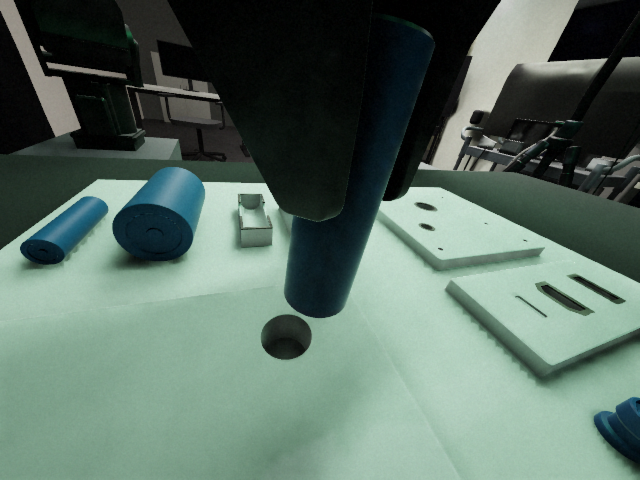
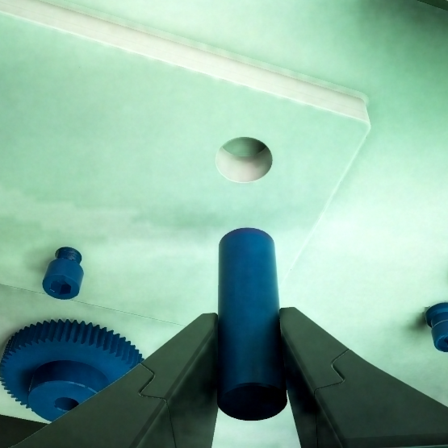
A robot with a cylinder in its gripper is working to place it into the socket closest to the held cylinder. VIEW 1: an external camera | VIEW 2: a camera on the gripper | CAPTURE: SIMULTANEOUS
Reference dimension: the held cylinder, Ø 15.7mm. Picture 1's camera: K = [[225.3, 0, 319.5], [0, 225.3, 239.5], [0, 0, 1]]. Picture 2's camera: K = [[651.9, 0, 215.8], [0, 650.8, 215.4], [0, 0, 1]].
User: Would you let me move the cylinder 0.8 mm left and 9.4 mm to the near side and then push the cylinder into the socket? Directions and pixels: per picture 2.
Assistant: Yes. It's already straight, so go ahead.
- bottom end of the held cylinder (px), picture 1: (315, 292)
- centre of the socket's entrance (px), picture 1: (286, 334)
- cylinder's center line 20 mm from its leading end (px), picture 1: (331, 222)
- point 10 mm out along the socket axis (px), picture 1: (288, 314)
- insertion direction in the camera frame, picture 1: [-0.14, 0.84, 0.52]
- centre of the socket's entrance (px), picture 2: (244, 160)
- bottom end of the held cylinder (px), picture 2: (246, 246)
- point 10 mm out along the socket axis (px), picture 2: (243, 181)
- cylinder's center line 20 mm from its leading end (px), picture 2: (248, 302)
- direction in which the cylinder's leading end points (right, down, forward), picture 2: [0.01, -0.68, 0.73]
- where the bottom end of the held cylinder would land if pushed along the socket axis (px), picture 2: (246, 185)
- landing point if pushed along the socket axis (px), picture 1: (304, 356)
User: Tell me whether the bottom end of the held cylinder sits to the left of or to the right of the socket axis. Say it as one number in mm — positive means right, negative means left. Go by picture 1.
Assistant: 6.6
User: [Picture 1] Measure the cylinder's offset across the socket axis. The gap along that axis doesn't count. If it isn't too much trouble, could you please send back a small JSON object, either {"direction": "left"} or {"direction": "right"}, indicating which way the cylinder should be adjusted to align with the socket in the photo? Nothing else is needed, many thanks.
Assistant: {"direction": "left"}
